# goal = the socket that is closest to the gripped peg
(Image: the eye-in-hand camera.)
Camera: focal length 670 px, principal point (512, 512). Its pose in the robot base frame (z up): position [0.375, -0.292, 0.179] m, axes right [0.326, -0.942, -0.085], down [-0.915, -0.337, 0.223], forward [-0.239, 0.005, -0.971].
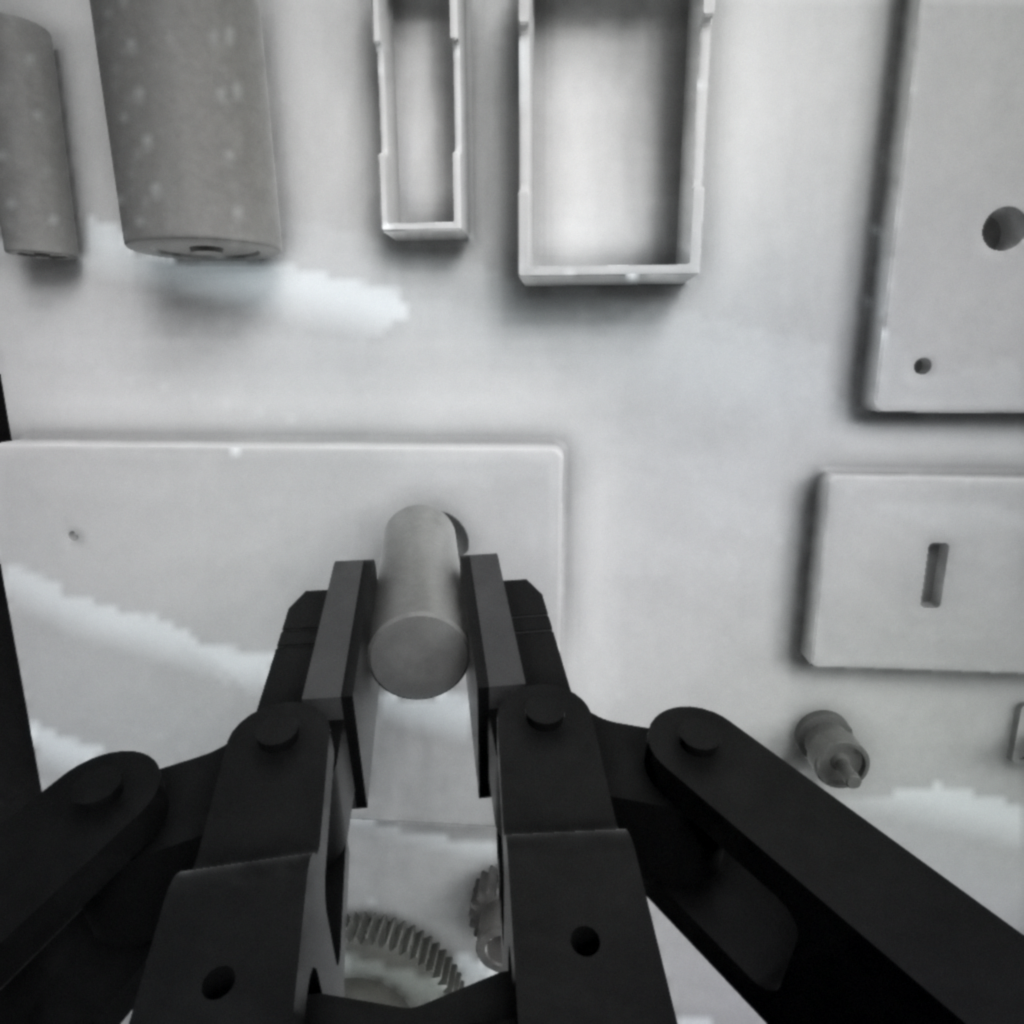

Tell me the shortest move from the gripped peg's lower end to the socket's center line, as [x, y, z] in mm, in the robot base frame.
[-5.4, -2.0, 0.0]

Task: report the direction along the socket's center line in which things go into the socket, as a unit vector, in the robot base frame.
[0.00, 0.00, -1.00]
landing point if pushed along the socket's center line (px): (433, 521)
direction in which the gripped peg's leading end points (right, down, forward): [-0.13, -0.35, 0.93]
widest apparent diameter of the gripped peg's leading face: 72 px
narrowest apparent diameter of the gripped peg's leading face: 66 px
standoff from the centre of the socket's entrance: 16 mm

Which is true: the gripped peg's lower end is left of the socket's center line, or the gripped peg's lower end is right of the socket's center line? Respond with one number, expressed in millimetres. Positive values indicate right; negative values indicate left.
0
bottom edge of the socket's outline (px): (435, 575)

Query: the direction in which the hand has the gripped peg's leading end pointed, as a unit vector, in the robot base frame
[0.05, 0.24, -0.97]
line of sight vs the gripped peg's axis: 23 degrees
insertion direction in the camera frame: [0.09, -0.22, 0.97]
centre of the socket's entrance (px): (434, 543)

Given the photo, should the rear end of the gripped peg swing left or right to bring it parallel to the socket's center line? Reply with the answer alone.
left

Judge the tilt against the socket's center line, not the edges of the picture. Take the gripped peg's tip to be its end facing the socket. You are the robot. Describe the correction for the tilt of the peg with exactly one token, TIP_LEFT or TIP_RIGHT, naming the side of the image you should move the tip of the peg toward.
TIP_RIGHT

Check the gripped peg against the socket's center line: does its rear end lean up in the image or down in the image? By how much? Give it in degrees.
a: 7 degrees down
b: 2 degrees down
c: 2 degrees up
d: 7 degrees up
a

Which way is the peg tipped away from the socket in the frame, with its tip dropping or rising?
rising

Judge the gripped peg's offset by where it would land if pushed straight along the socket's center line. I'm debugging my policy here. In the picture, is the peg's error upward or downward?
Upward

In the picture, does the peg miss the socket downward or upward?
It misses upward in the picture.

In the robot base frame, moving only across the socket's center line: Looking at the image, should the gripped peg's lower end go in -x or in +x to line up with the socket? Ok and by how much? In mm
-x, 5 mm
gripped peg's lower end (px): (419, 537)
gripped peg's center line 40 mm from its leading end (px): (419, 627)
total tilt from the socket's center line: 14 degrees
